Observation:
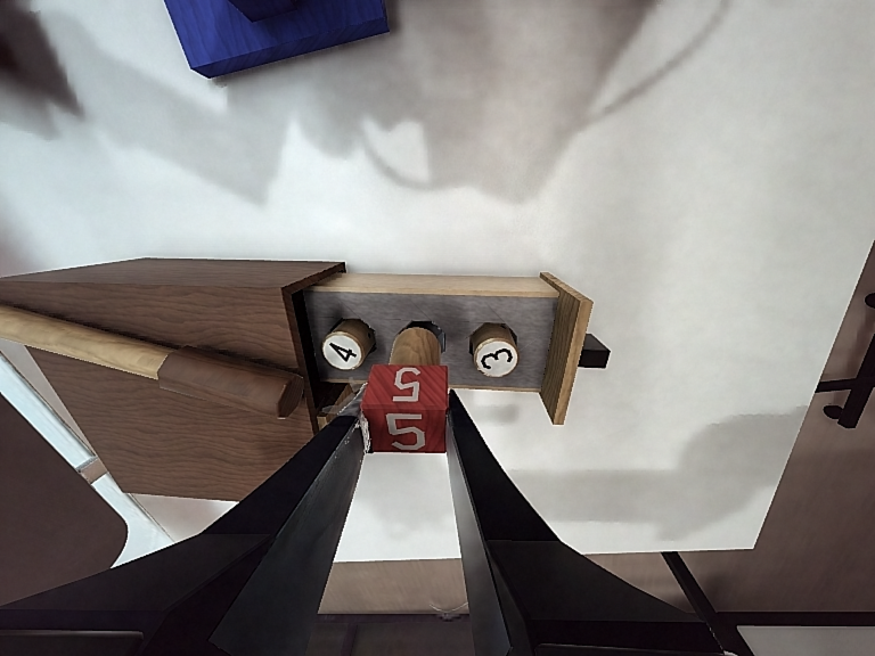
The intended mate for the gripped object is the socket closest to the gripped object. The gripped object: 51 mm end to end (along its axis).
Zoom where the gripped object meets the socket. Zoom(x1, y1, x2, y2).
zoom(310, 260, 530, 480)
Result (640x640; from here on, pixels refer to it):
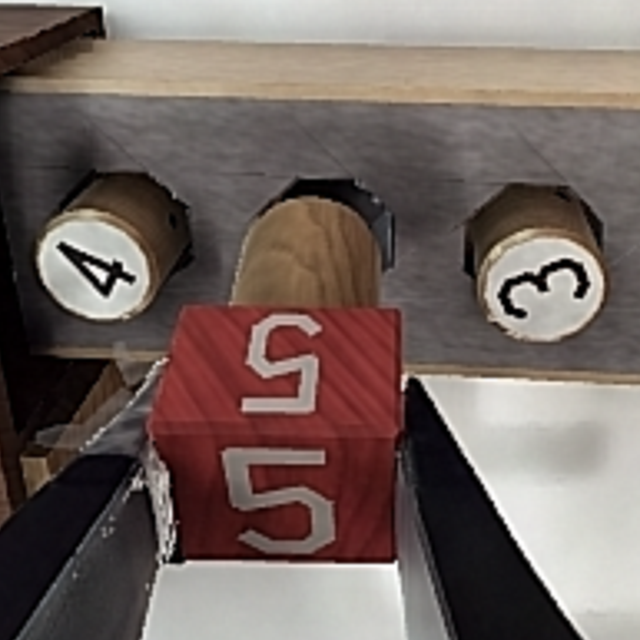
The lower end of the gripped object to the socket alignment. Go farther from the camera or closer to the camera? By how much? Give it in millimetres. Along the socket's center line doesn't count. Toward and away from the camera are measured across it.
Farther, 11.9 mm
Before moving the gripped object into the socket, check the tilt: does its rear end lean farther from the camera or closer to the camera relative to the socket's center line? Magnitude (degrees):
Farther, 12°
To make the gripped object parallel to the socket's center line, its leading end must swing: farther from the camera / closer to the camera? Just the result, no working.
Farther
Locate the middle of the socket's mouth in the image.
(327, 239)
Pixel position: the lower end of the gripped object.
(313, 243)
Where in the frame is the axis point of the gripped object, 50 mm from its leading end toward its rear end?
(282, 497)
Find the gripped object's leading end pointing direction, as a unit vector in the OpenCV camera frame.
[0.02, -0.60, 0.80]
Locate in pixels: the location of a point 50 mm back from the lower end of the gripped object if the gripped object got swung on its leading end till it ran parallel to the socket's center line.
(254, 428)
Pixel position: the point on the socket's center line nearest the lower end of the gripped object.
(309, 302)
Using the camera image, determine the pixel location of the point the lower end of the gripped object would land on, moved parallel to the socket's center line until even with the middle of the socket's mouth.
(331, 188)
